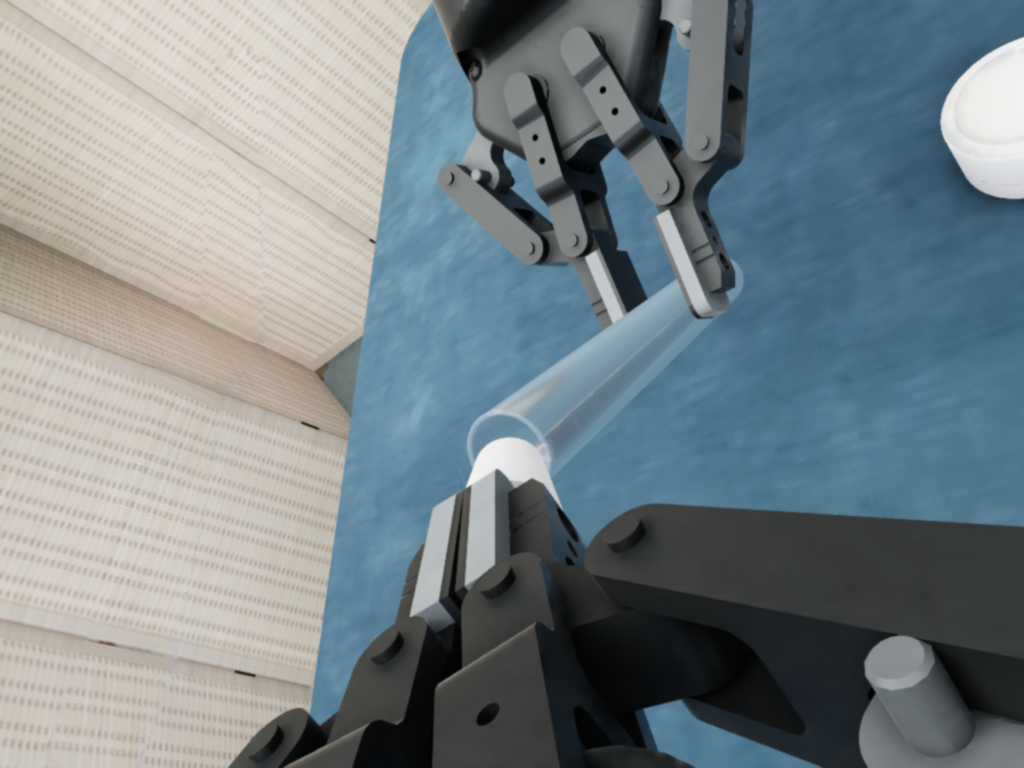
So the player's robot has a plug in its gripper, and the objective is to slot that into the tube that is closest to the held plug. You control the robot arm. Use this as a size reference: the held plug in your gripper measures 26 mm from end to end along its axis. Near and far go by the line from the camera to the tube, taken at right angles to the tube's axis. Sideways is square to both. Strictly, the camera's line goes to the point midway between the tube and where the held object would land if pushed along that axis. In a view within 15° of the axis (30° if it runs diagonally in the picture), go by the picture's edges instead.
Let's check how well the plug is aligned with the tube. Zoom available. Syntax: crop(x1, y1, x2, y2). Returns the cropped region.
crop(440, 360, 630, 550)
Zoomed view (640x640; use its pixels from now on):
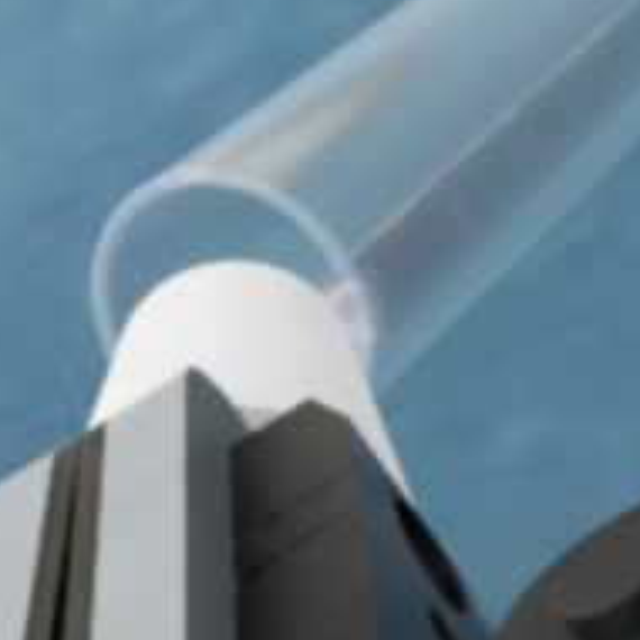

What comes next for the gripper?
Tilt the plug's tail end 20° toward the top of the picture and 20° further from the camera, pivoting on its leading end. Shift the plug 3 mm toward the top of the picture and 3 mm further from the camera. Then push it straight in.
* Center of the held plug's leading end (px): (235, 365)
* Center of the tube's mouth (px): (226, 320)
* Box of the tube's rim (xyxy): [105, 189, 353, 449]
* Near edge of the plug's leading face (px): (314, 282)
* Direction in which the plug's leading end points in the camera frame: [-0.01, -0.34, 0.94]
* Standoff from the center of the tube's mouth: 6 mm
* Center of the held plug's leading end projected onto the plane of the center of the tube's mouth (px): (275, 331)
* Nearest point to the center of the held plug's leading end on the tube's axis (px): (185, 353)
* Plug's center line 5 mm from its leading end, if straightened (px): (198, 396)
